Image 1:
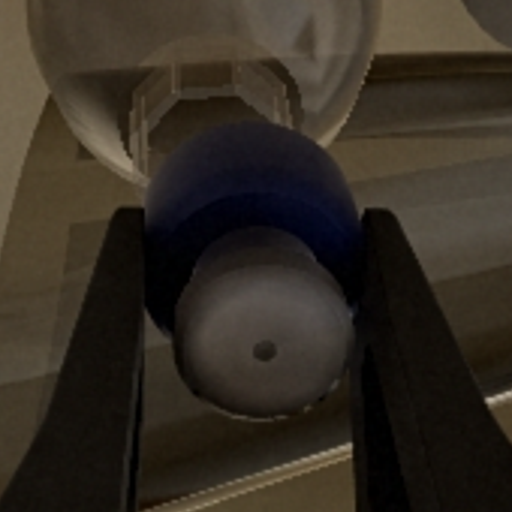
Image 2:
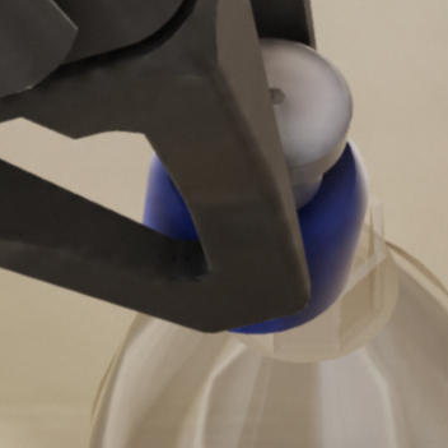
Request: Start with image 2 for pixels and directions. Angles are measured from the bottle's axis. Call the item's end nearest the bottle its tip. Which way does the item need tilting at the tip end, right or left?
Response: Right
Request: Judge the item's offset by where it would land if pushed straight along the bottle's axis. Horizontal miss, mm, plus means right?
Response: -6.9 mm
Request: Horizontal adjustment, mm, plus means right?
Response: 6.9 mm
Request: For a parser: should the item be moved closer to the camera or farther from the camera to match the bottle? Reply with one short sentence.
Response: It should be moved farther from the camera.
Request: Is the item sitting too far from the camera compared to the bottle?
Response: No
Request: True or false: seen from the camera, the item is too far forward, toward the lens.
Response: True
